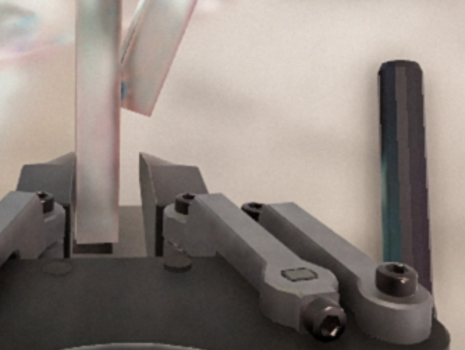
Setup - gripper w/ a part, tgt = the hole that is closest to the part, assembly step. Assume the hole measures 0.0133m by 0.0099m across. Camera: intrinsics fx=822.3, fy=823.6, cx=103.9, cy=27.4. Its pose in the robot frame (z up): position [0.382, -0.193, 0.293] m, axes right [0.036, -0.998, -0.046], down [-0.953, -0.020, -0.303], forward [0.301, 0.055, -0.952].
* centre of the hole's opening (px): (88, 246)
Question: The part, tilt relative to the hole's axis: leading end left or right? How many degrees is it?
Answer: 1° right
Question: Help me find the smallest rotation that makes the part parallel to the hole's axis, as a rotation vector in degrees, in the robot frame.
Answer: [0, 7, -1]
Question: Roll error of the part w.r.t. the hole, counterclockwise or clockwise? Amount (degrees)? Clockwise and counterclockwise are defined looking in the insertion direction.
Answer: 4° counterclockwise
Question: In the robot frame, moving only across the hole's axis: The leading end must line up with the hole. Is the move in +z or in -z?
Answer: -z
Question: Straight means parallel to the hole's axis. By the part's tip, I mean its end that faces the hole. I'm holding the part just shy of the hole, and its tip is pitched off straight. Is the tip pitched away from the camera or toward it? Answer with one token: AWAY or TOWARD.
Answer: AWAY
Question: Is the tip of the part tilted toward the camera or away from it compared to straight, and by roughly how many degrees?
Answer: Away from the camera, 7°
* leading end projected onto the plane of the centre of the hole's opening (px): (96, 253)
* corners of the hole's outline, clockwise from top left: (64, 239), (112, 240), (113, 253), (63, 253)
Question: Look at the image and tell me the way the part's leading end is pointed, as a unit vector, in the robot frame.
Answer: [-0.85, -0.02, -0.53]
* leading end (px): (96, 236)
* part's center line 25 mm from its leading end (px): (95, 148)
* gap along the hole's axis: 0.48 cm
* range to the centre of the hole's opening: 23.3 cm
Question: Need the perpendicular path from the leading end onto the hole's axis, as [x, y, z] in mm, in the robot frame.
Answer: [1.8, 2.4, -3.8]
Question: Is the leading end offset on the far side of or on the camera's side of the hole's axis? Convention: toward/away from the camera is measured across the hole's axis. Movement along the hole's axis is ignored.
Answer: camera's side
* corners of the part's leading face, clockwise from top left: (74, 229), (115, 227), (118, 242), (76, 244)
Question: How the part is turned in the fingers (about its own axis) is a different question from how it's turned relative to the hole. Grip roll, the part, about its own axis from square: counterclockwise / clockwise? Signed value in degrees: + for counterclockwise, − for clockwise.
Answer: 5
